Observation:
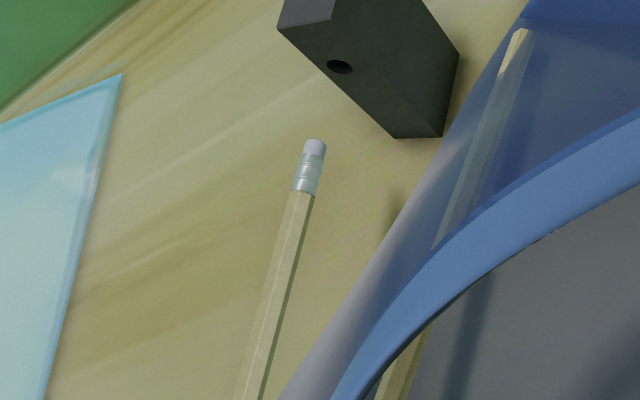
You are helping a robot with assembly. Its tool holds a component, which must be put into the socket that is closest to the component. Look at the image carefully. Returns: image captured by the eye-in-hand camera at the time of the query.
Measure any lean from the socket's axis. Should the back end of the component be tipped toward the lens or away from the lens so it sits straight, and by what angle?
Away from the lens, 4°
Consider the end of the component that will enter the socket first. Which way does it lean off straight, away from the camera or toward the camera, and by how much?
Away from the camera, 4°
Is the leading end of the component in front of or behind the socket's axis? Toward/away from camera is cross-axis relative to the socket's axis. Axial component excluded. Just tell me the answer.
behind
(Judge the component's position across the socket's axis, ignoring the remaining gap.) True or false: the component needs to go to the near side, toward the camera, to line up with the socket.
True
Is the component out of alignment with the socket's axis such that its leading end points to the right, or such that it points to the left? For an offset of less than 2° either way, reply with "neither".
neither
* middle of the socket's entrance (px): (339, 67)
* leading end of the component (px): (316, 143)
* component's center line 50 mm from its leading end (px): (275, 296)
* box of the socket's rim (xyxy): [326, 59, 352, 74]
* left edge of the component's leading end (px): (306, 140)
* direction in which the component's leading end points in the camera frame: [0.24, -0.92, 0.32]
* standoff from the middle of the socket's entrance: 0.0250 m
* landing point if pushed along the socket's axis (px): (335, 73)
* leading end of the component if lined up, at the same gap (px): (320, 138)
